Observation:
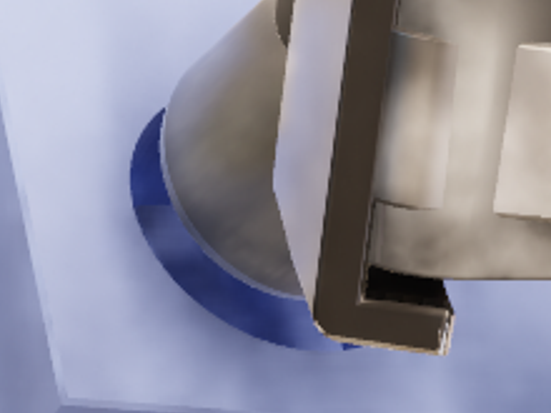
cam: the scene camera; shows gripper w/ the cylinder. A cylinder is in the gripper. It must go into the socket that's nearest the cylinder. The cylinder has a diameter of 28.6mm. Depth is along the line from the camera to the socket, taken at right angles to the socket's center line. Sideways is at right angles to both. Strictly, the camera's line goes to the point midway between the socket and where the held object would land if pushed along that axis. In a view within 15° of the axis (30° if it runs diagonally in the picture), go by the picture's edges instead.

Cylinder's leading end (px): [279, 176]
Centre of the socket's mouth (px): [280, 217]
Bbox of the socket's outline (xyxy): [129, 87, 428, 351]
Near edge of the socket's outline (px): [214, 315]
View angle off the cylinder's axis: 38°
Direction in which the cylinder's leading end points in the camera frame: [-0.52, 0.39, 0.77]
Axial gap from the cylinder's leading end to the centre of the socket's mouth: 5.2 mm
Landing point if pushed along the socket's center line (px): [258, 206]
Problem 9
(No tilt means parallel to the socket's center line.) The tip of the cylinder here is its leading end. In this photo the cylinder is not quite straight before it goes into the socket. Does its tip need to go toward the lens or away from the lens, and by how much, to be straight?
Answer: Toward the lens, 8°
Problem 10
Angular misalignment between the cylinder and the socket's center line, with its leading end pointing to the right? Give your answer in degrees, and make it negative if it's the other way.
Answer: -9
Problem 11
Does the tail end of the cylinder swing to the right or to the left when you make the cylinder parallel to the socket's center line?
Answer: Left
